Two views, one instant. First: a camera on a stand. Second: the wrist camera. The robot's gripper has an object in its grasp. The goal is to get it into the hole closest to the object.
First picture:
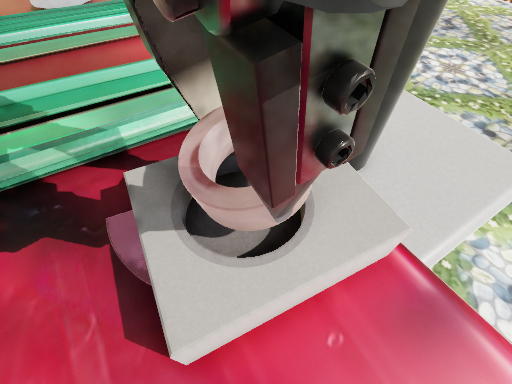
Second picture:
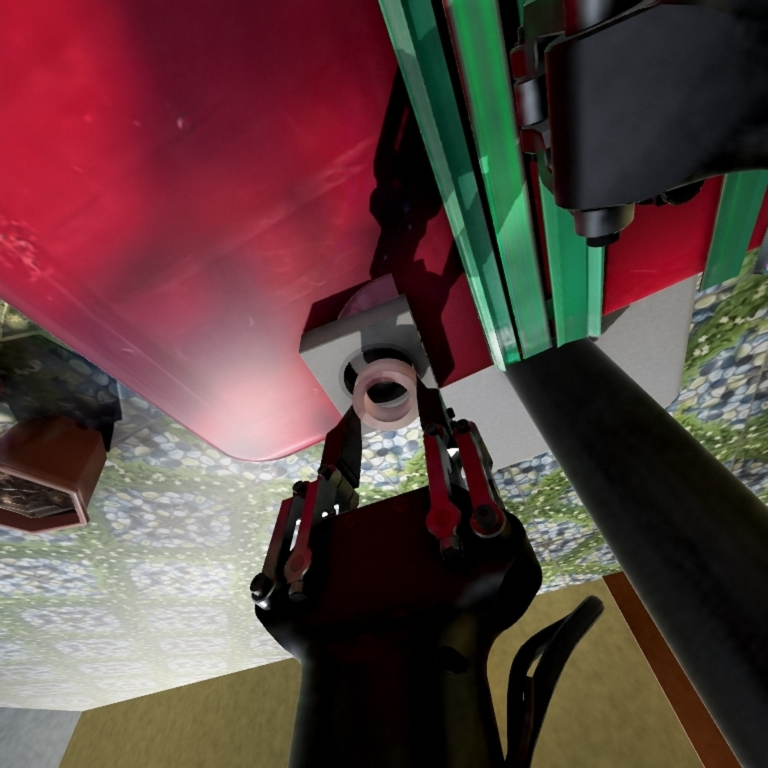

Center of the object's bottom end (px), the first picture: (253, 175)
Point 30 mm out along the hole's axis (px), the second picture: (384, 410)
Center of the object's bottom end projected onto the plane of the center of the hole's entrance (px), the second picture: (387, 381)
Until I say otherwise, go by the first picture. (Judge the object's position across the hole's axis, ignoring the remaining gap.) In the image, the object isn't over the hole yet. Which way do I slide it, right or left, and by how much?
Left, 3.7 mm
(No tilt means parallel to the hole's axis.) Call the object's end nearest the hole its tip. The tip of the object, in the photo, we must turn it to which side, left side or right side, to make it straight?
left
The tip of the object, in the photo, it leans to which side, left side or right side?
right
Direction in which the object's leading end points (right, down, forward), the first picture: [0.17, 0.47, 0.86]
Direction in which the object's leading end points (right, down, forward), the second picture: [0.03, -0.48, 0.88]
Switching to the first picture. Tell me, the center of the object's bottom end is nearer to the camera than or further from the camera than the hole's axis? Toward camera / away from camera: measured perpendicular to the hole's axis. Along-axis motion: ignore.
Further
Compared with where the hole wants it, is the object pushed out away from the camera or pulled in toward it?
Pushed out
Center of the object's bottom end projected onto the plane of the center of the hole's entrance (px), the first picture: (253, 187)
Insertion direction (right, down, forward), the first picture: [-0.02, 0.61, 0.79]
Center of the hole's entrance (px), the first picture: (243, 198)
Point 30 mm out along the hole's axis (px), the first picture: (240, 134)
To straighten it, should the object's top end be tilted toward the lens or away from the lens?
Away from the lens, 9 degrees.
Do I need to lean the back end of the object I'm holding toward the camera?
No.
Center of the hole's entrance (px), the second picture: (379, 377)
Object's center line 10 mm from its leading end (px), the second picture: (387, 396)
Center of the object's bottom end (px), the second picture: (388, 388)
